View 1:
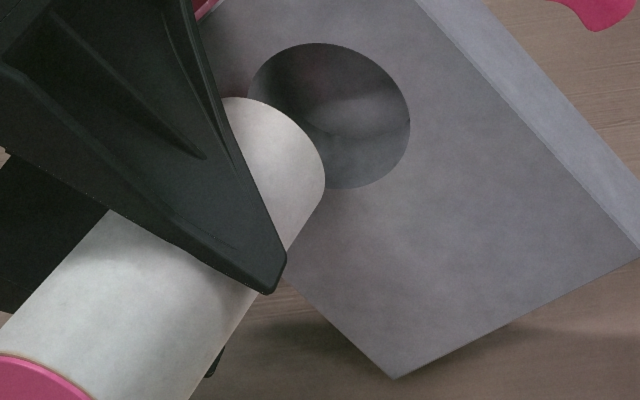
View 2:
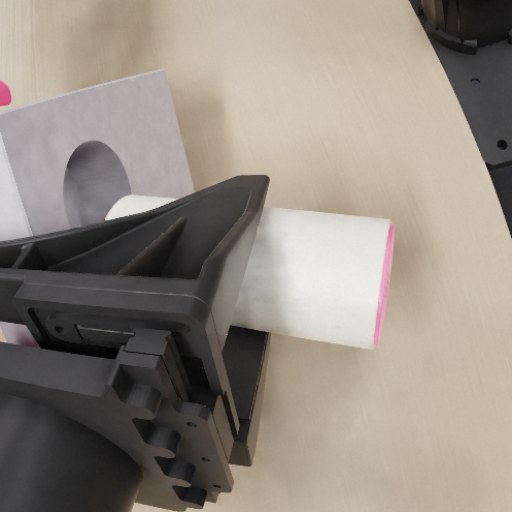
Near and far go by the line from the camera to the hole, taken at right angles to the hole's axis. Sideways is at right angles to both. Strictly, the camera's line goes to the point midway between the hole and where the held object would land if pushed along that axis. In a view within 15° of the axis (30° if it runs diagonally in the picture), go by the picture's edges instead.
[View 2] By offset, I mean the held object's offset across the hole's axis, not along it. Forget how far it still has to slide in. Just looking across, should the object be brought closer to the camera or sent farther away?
closer
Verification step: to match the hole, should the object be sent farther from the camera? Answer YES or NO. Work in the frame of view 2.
NO
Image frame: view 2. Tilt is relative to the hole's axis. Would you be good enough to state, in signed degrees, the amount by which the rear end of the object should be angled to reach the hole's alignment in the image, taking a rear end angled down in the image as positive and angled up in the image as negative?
-10°
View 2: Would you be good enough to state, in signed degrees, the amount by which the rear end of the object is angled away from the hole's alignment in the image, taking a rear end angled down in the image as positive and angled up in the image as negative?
+10°
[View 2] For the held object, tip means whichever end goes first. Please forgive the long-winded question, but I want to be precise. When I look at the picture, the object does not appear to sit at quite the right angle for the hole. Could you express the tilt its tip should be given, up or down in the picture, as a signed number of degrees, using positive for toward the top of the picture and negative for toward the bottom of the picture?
-10°
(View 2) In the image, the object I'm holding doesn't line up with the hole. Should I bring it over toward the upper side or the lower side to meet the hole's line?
upper
